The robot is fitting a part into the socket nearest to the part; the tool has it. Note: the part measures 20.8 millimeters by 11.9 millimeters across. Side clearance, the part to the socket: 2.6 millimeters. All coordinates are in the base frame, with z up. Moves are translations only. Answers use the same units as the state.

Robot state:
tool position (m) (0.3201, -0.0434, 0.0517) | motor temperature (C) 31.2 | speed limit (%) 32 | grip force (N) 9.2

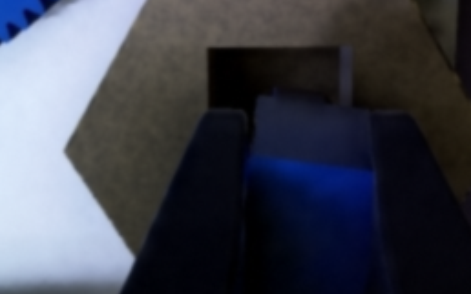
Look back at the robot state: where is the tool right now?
(0.3201, -0.0434, 0.0517)
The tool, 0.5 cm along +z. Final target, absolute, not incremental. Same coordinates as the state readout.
(0.3201, -0.0434, 0.0567)
